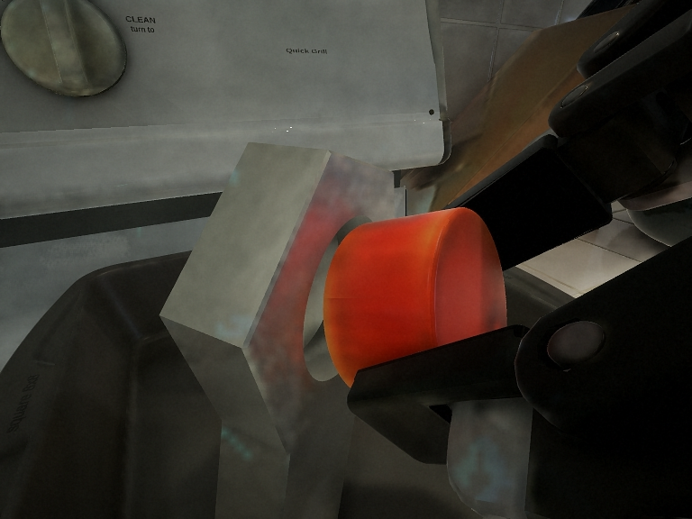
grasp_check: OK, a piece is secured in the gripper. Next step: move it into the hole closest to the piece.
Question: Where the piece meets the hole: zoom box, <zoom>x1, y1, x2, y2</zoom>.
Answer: <zoom>280, 160, 560, 440</zoom>
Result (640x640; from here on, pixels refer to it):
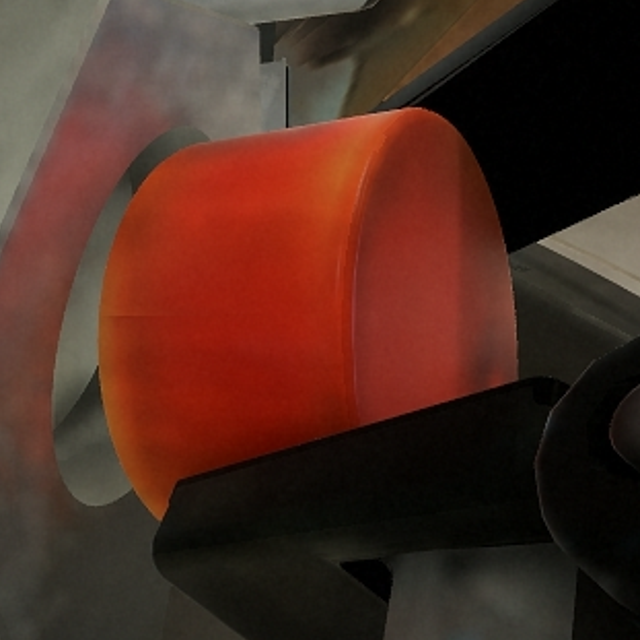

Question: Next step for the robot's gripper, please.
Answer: Tilt the piece's back end 12° down in the image and 18° farther from the camera, pivoting on its leading end. Move the piece 0.6 mm farther from the camera. Then push it straight in.
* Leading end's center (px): (227, 336)
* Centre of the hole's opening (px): (156, 315)
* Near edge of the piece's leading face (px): (95, 316)
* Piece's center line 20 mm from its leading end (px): (403, 338)
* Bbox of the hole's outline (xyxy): [52, 126, 228, 505]
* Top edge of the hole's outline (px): (206, 135)
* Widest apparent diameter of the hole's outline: 391 px
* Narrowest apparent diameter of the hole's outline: 148 px
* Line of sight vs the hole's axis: 68°
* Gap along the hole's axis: 9.0 mm
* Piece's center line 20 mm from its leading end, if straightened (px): (412, 389)
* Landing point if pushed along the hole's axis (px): (154, 316)
